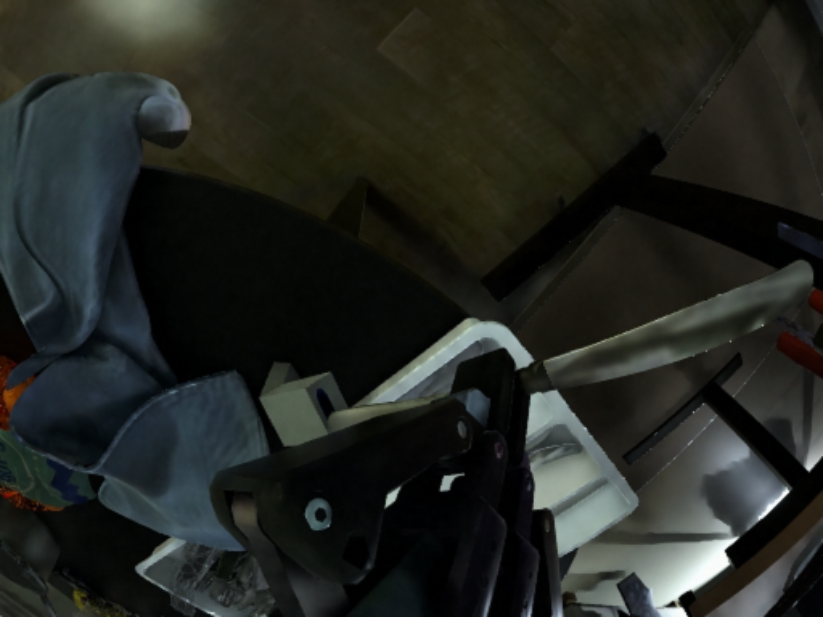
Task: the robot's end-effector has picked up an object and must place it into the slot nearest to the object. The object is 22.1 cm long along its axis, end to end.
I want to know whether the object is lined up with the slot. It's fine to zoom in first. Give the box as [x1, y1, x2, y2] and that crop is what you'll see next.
[220, 360, 390, 530]
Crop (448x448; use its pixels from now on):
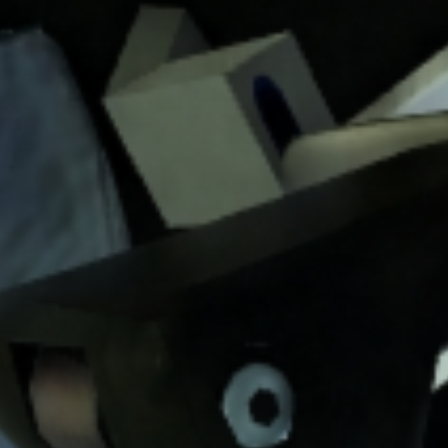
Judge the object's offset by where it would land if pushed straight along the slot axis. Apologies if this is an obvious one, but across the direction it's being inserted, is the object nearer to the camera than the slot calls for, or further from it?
nearer
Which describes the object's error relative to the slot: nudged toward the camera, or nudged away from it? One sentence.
It's nudged toward the camera.
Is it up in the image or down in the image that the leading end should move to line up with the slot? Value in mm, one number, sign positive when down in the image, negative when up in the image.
-11.3
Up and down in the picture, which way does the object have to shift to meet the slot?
Up
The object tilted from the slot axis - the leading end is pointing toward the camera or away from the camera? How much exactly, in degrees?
Toward, 1.9°
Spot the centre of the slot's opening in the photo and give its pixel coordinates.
(285, 133)
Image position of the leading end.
(292, 188)
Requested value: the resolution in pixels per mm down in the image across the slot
4.8
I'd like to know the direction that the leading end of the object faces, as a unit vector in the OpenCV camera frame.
[-0.77, 0.34, 0.54]
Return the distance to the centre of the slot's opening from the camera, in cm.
22.0 cm
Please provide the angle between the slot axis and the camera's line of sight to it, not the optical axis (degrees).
39.0°
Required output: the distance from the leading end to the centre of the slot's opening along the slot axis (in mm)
5.4 mm
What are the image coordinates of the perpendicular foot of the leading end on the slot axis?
(302, 131)
